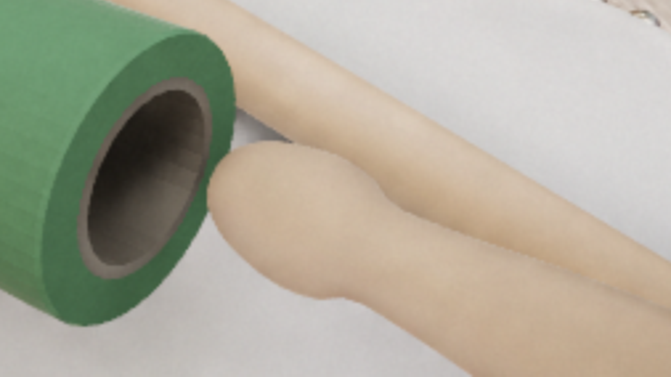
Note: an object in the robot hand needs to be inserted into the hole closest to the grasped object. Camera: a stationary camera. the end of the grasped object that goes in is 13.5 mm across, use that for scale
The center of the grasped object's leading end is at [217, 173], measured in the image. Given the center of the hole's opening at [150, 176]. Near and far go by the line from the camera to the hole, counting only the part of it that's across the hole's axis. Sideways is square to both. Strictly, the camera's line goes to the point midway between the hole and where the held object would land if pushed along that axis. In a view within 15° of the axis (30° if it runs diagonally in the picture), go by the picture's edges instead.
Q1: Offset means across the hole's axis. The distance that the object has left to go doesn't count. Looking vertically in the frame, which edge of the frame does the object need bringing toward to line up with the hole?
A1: The bottom edge
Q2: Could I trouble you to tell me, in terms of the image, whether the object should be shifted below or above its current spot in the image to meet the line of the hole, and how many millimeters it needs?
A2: Below, 2.7 mm
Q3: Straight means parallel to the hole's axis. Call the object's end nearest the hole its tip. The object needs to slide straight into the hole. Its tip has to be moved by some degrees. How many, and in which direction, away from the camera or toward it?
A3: 8.8 degrees, away from the camera.
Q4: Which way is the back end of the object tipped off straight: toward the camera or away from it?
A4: The back end is tipped away from the camera.
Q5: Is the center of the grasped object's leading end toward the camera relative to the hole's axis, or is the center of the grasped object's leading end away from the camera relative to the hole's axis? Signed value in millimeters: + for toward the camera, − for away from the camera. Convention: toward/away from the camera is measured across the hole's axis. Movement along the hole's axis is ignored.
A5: -1.7
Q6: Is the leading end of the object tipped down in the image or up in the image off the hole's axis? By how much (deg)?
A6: 4.0° up
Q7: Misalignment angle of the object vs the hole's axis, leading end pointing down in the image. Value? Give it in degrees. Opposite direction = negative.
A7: -4.0
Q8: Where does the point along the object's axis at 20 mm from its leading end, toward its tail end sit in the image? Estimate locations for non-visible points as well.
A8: [393, 262]
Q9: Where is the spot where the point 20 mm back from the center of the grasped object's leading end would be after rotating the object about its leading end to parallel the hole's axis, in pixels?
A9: [392, 245]
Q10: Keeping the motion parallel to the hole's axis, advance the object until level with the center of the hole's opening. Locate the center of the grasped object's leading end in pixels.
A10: [170, 154]
